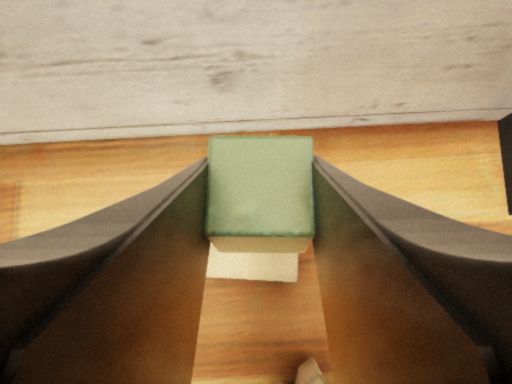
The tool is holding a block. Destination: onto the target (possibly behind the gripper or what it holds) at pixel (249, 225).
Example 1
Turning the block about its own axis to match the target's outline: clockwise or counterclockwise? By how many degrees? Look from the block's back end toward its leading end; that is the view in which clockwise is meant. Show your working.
Across its leading end, its midline runs from [219, 210] to [305, 211]
Matched to the target, that would run from [219, 209] to [305, 212]
So it's rolled about 2° counterclockwise
Answer: 2 degrees clockwise
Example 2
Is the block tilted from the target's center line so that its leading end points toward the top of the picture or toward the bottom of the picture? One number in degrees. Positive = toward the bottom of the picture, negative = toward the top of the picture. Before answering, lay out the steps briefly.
Leading end at [262, 210]
20 mm back along its center line: [261, 193]
If it were straight, that would be at [262, 202]
The difference has a component of 8.2 px toward the top of the picture
At about 3.38 px/mm, that's 8.2 / 3.38 = 2.4 mm
Its back end leans asin(2.4 / 20) = 7° that way, so its leading end points toward the bottom of the picture
Answer: 7
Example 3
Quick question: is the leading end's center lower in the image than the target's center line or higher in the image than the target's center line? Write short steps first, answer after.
Leading end at [262, 210], target at [249, 225]
Gap along the axis ≈ 30.7 mm
Pushed straight on, it lands at [262, 220]
Its miss has a component of 5.6 px toward the top of the picture
Scale that way ≈ 2.38 px/mm
Offset = 5.6 / 2.38 = 2.4 mm
Answer: higher
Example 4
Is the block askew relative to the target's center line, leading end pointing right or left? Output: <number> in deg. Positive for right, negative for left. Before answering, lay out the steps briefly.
Leading end at [262, 210]
20 mm back along its center line: [261, 193]
If it were straight, that would be at [262, 202]
The difference has a component of 0.6 px left
At about 3.42 px/mm, that's 0.6 / 3.42 = 0.2 mm
Its back end leans asin(0.2 / 20) = 1° that way, so its leading end points right
Answer: 1
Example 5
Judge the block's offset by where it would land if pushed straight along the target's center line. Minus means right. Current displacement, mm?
-5.4 mm
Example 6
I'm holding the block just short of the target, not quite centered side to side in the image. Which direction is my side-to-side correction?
Leftward.
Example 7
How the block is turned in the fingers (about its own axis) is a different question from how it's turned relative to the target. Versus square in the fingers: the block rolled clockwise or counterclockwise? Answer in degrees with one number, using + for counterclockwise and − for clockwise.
-1
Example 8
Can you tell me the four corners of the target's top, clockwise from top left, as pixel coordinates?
[203, 172], [301, 176], [298, 281], [195, 276]
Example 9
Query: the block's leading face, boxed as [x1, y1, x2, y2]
[217, 170, 306, 254]
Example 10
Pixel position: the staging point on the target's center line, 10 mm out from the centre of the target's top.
[248, 223]
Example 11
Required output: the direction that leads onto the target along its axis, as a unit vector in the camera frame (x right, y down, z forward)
[0.02, 0.18, 0.98]
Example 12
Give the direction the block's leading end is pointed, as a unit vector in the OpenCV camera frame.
[0.03, 0.29, 0.96]
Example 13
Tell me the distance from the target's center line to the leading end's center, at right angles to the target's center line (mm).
5.9
